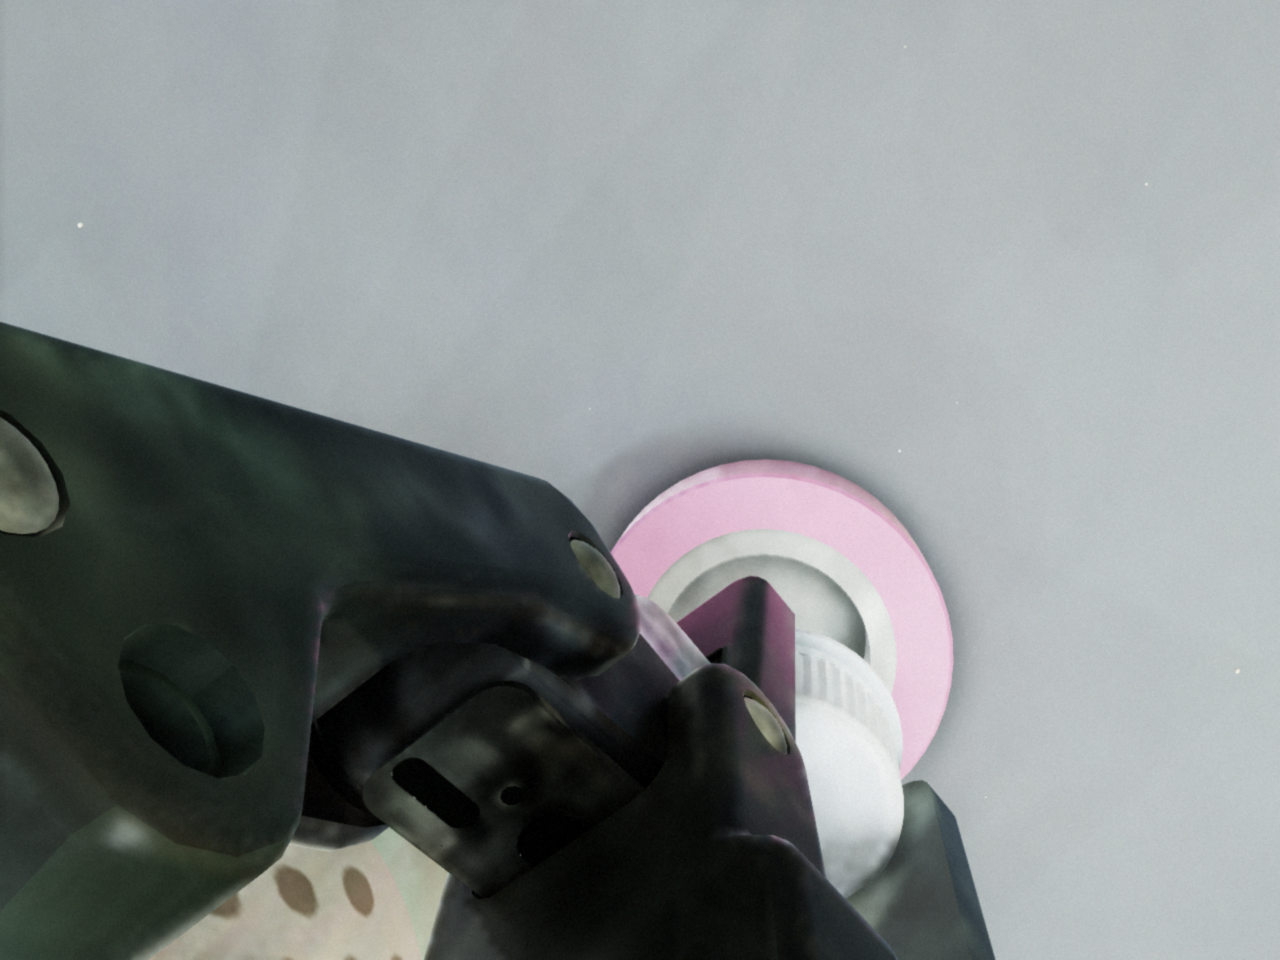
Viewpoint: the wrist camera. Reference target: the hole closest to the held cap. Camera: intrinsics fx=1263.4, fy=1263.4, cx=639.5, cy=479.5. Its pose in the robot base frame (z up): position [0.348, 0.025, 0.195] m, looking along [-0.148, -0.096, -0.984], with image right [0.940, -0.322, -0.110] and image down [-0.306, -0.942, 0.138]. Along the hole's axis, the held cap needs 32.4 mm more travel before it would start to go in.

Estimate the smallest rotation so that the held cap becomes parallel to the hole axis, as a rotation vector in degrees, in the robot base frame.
[-7, 3, 0]
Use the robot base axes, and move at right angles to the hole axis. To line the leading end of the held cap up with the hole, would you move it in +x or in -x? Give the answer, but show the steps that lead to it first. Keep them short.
Move right ≈ -2.2 mm, along [0.94, -0.34, 0.00]
Move away from the camera ≈ -0.1 mm, along [-0.34, -0.94, 0.00]
x: -2.2 × 0.94 + -0.1 × -0.34 = -2.0 mm
Final answer: -x
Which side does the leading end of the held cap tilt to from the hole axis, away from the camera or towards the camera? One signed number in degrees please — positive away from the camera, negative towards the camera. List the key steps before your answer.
If it were straight, the held cap would be seen about 19° from end-on
It's seen about 27° from end-on
Its rear end leans 27 - 19 = 8° away from the camera, so its leading end points towards the camera
Final answer: -8
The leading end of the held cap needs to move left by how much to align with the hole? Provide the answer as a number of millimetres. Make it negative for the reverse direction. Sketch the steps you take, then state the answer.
Leading end at (778, 738), hole at (763, 657)
Gap along the axis ≈ 32.4 mm
Pushed straight in, it lands at (779, 659)
Its miss has a component of 15.6 px right
Scale that way ≈ 7.23 px/mm
Offset = 15.6 / 7.23 = 2.2 mm
Final answer: 2.2
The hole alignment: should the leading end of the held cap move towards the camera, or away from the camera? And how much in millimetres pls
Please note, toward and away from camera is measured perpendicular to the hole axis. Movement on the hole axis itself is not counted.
0.1 mm towards
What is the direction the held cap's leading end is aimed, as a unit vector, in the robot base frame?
[0.05, 0.12, -0.99]
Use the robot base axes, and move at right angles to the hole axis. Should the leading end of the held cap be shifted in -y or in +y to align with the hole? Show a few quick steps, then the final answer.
Move right ≈ -2.2 mm, along [0.94, -0.34, 0.00]
Move away from the camera ≈ -0.1 mm, along [-0.34, -0.94, 0.00]
y: -2.2 × -0.34 + -0.1 × -0.94 = 0.8 mm
Final answer: +y
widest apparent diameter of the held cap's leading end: 244 px
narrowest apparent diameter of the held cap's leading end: 219 px
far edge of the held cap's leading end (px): (775, 845)
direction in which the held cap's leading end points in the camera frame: [0.11, -0.26, 0.96]
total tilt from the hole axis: 7 degrees
